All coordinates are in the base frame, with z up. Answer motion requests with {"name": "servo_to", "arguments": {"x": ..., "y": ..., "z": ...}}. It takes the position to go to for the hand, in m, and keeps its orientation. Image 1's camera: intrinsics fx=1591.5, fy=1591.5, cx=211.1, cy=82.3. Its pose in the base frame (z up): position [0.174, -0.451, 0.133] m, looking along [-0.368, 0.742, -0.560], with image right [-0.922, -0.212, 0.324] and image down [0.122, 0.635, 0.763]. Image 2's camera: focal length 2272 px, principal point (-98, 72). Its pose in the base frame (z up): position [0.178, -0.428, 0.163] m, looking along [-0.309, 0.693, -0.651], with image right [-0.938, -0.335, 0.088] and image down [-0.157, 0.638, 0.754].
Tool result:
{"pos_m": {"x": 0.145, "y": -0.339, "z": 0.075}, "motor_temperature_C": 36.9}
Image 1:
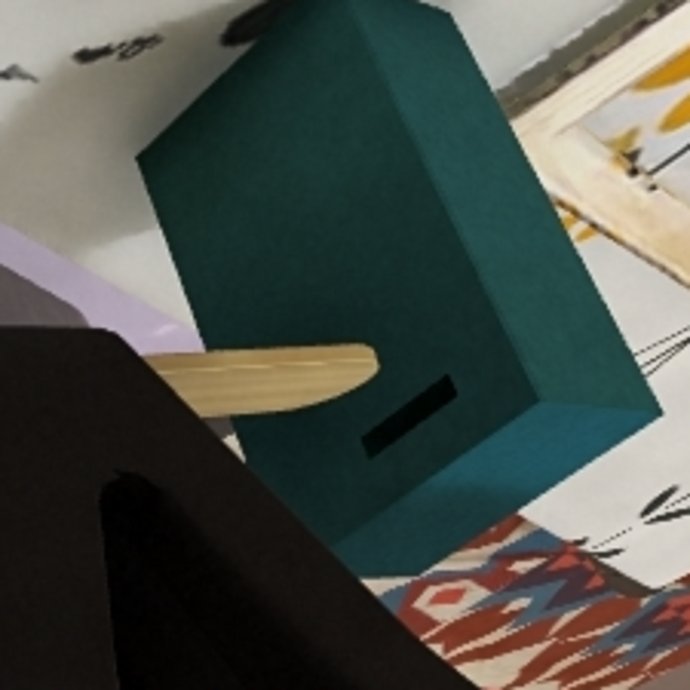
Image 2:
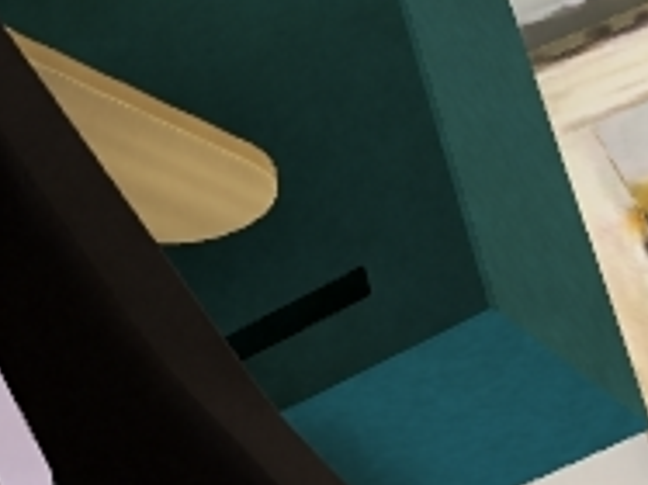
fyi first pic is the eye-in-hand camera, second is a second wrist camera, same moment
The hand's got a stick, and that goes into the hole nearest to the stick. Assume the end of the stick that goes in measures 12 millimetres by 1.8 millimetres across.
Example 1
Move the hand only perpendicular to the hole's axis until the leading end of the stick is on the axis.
{"name": "servo_to", "arguments": {"x": 0.147, "y": -0.336, "z": 0.077}}
